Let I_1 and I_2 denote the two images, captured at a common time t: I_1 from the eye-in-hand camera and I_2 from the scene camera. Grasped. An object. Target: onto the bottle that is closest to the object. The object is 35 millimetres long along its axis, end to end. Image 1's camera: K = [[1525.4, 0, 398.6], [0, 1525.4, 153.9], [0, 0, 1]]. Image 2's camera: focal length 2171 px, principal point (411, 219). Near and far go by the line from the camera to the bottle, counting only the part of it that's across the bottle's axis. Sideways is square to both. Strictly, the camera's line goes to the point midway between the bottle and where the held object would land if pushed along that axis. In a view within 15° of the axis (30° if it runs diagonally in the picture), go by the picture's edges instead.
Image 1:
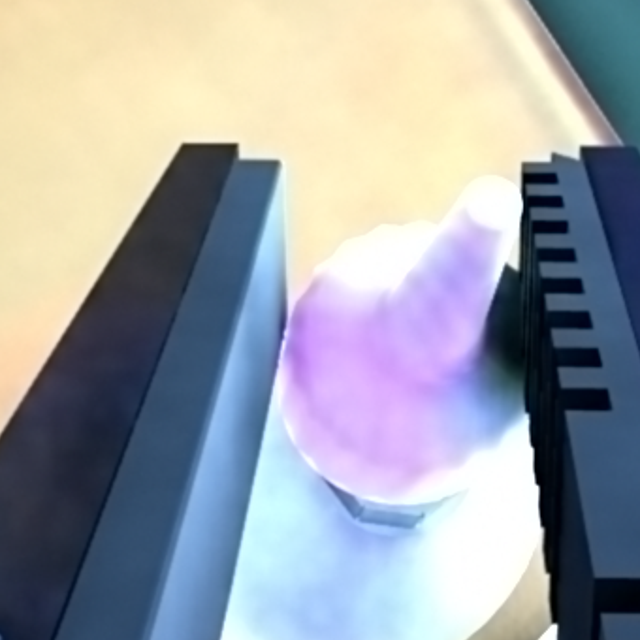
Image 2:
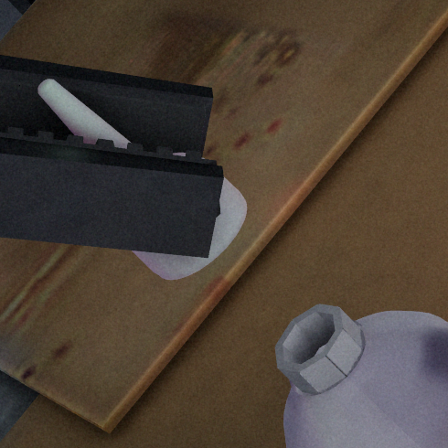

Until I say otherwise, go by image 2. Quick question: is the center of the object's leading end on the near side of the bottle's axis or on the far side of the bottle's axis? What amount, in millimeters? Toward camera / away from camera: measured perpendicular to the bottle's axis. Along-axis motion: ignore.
Far side, 3.0 mm
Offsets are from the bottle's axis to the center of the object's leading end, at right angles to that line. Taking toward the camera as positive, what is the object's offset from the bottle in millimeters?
-3.0 mm
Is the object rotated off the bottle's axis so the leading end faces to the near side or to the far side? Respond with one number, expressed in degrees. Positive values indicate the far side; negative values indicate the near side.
1
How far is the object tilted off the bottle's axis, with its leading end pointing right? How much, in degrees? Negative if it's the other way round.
1
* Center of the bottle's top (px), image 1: (400, 438)
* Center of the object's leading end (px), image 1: (397, 383)
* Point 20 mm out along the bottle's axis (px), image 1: (430, 373)
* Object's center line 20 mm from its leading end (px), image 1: (438, 294)
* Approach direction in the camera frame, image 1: [-0.10, 0.40, 0.91]
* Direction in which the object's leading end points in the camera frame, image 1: [-0.12, 0.39, 0.91]
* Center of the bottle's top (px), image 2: (308, 337)
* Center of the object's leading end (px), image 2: (204, 238)
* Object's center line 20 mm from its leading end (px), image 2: (115, 151)
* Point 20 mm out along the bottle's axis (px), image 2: (227, 254)
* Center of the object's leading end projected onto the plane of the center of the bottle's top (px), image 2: (296, 332)
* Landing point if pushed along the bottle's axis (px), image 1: (368, 457)
